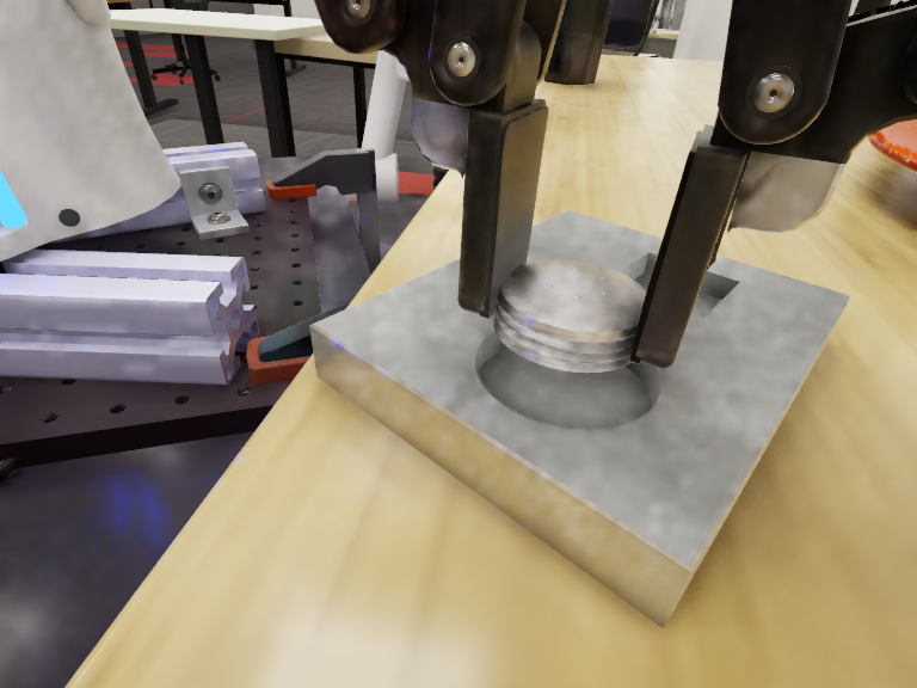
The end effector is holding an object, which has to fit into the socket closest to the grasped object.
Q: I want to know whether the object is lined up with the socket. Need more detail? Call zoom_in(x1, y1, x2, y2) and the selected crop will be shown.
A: zoom_in(380, 130, 730, 480)
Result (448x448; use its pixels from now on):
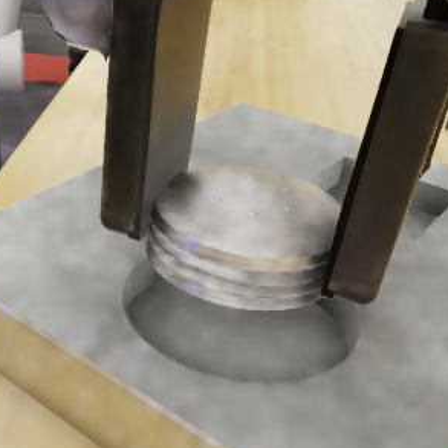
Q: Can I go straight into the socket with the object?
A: No. Shift the object 8 mm toward the camera. Then push it straight in.
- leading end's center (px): x=240, y=253
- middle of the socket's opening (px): x=239, y=301
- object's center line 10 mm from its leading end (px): x=251, y=197
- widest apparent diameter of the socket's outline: 241 px
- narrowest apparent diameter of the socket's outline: 137 px
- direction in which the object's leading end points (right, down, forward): [-0.05, 0.83, 0.56]
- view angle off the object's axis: 59 deg
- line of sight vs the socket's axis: 55 deg
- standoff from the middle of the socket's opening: 4 mm
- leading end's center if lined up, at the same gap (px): x=243, y=280
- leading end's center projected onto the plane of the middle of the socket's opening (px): x=236, y=273
